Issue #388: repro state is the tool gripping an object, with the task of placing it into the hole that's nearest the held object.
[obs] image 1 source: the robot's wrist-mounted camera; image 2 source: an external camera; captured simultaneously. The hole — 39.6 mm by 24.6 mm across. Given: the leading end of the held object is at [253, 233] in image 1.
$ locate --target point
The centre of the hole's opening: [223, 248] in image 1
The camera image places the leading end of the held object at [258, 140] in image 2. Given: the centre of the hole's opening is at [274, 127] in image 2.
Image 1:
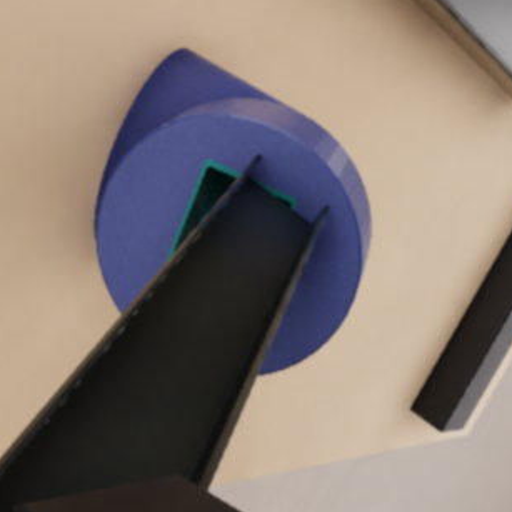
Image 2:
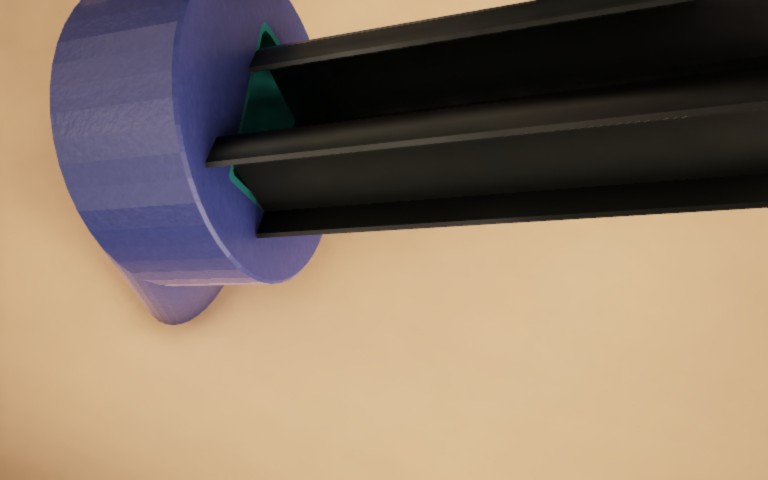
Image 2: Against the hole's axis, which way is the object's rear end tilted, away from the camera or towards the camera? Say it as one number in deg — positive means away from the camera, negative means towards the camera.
-1

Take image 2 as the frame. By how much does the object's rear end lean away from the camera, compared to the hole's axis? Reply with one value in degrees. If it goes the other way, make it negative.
-1

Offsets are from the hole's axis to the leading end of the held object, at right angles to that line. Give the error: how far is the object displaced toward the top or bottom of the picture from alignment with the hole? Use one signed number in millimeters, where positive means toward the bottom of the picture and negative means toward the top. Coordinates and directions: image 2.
+2 mm

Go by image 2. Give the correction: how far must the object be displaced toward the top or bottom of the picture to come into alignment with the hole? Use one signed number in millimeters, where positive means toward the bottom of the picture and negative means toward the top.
-2 mm

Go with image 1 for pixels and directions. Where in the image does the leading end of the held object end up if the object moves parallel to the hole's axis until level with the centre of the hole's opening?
[253, 233]

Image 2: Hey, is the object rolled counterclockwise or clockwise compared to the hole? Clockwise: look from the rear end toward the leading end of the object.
clockwise

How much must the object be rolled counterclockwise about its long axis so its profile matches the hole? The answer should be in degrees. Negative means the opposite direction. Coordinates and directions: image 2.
14

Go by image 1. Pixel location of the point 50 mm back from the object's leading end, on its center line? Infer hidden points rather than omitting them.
[211, 299]

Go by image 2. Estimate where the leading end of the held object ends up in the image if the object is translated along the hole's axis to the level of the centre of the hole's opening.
[257, 140]

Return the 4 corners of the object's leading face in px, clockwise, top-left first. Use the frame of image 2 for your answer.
[259, 43], [299, 121], [258, 240], [203, 165]

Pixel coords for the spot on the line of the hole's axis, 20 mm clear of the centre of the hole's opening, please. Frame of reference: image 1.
[204, 271]

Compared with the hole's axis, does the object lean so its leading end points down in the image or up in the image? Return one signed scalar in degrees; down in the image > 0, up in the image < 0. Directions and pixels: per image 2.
1

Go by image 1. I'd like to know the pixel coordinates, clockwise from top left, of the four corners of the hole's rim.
[208, 165], [292, 203], [238, 330], [157, 291]

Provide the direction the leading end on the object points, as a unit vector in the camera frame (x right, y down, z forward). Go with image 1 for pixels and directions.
[0.28, -0.17, 0.95]

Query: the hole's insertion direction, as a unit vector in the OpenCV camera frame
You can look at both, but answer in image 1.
[0.29, -0.16, 0.94]

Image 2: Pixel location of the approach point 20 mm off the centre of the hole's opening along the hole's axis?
[353, 118]

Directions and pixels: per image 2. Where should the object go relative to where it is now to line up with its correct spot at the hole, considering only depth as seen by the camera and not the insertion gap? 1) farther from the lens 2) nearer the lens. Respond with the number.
1

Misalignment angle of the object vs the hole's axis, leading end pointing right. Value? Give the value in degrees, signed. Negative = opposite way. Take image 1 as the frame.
-1
